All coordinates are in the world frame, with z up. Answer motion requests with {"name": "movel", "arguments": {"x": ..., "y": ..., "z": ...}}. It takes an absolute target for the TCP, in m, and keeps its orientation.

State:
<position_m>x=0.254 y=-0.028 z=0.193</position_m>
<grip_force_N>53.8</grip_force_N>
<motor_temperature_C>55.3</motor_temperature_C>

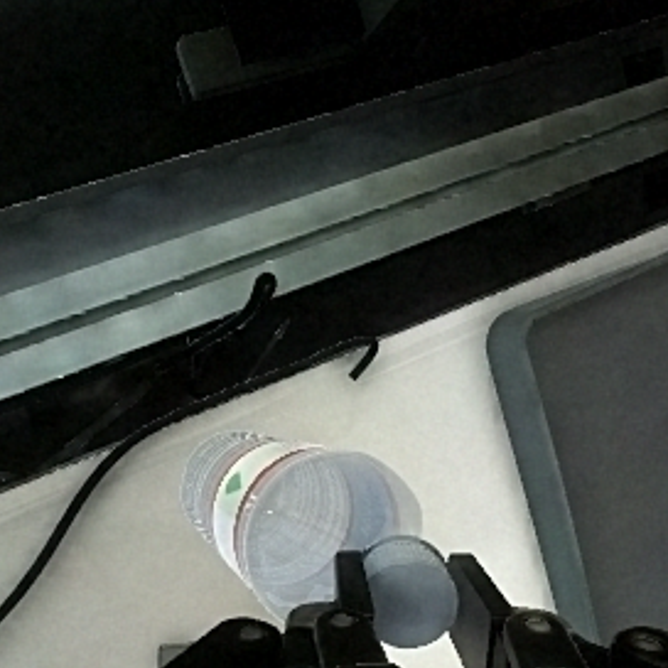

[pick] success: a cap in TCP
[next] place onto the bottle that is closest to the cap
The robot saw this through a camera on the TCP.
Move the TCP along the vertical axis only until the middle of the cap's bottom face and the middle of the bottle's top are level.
{"name": "movel", "arguments": {"x": 0.254, "y": -0.028, "z": 0.185}}
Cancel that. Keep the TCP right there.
{"name": "movel", "arguments": {"x": 0.254, "y": -0.028, "z": 0.193}}
